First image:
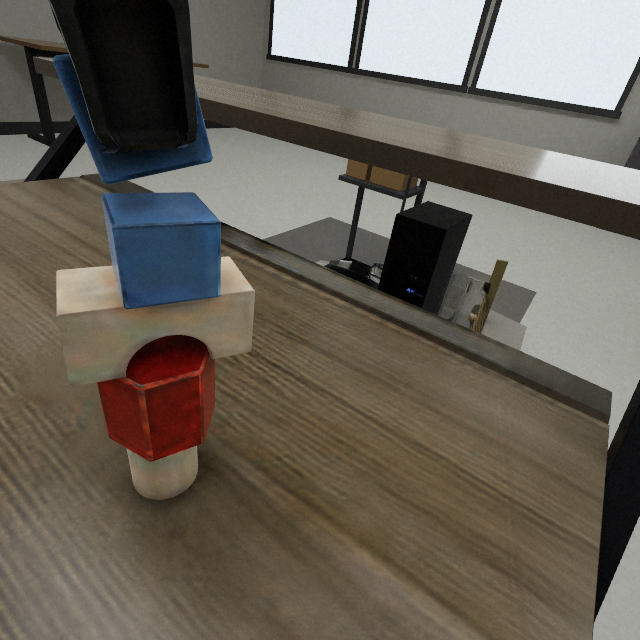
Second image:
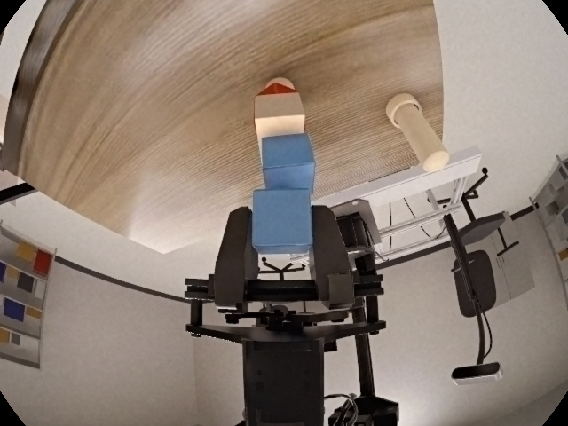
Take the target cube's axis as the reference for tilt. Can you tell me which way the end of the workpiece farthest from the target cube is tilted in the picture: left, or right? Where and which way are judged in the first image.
Left

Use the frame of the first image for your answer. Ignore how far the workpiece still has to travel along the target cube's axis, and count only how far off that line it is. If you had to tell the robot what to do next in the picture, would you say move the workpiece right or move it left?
I'd say move it right.

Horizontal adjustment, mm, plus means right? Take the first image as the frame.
1 mm

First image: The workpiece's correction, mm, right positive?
1 mm

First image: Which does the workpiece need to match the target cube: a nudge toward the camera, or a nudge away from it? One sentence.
It needs a nudge toward the camera.

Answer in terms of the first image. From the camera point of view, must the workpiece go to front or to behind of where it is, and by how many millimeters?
To front, 6 mm
